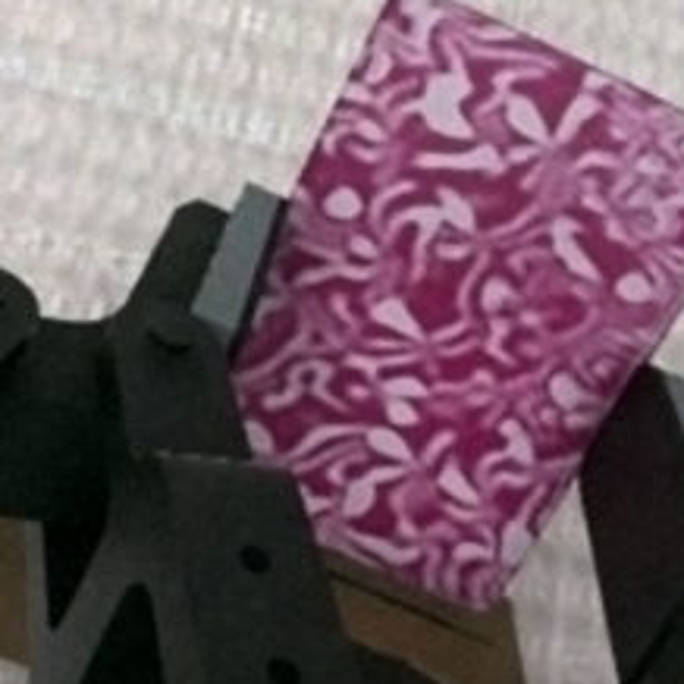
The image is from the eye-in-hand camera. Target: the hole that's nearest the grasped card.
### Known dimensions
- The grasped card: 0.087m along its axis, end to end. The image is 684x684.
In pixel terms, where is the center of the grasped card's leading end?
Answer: [320, 547]
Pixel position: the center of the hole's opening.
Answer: [284, 553]
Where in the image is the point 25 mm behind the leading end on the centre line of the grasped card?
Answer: [391, 421]
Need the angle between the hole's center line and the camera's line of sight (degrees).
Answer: 54.2
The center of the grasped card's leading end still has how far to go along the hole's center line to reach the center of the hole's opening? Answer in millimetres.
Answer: 2.5 mm
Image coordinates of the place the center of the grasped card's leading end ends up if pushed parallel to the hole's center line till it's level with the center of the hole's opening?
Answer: [313, 560]
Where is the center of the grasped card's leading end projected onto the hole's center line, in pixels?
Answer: [291, 540]
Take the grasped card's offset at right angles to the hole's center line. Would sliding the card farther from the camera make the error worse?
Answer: Yes
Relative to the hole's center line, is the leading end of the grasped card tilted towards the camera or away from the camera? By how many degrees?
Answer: 5.1° away
